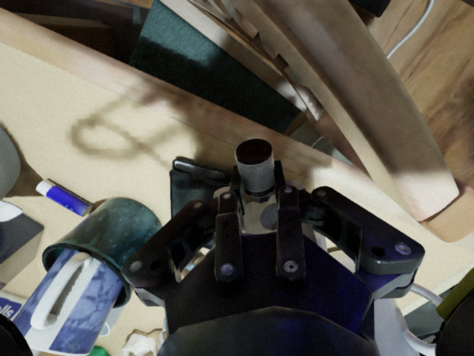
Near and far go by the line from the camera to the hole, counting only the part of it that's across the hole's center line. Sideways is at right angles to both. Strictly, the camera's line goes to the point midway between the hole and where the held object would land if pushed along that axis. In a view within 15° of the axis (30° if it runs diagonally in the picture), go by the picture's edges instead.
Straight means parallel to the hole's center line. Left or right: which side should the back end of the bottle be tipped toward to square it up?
Left
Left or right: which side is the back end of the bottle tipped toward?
Right
